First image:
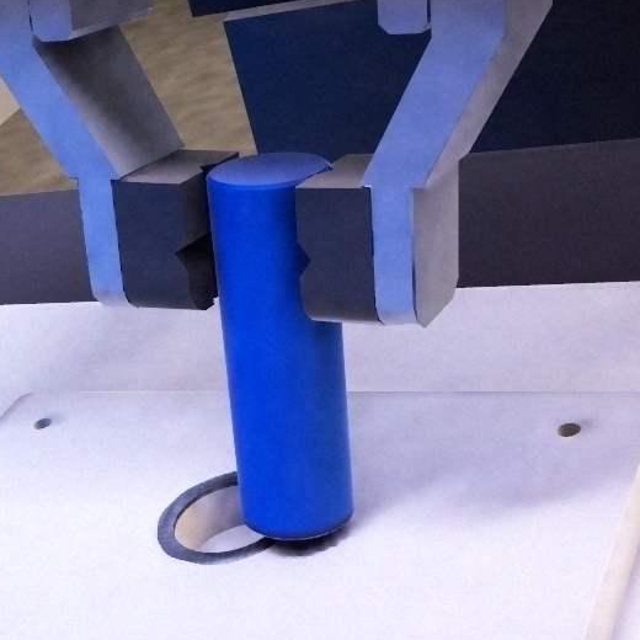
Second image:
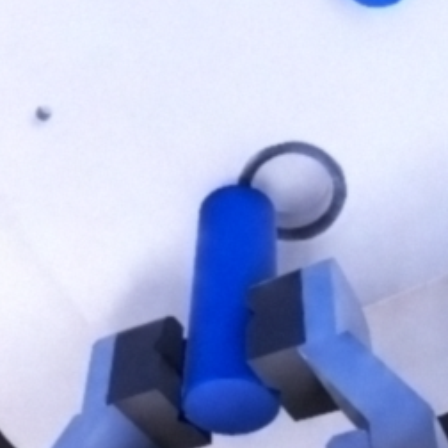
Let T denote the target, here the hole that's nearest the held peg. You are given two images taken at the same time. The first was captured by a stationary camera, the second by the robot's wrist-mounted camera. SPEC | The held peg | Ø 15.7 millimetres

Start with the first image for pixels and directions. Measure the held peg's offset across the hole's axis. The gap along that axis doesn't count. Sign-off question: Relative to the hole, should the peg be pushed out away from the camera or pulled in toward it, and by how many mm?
Out away from the camera, 7 mm

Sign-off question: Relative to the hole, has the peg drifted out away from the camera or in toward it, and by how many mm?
In toward the camera, 7 mm

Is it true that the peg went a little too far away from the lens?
No

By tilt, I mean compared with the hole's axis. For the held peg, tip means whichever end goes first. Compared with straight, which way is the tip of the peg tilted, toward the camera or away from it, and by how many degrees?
Toward the camera, 5°

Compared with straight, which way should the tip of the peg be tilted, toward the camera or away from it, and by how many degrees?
Away from the camera, 5°

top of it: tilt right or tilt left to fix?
left

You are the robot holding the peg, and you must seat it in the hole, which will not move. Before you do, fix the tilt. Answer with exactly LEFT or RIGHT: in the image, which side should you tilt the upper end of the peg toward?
LEFT

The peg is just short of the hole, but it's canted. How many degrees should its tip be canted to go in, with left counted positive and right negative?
-10°

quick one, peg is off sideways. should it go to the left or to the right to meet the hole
to the left

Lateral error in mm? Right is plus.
9 mm
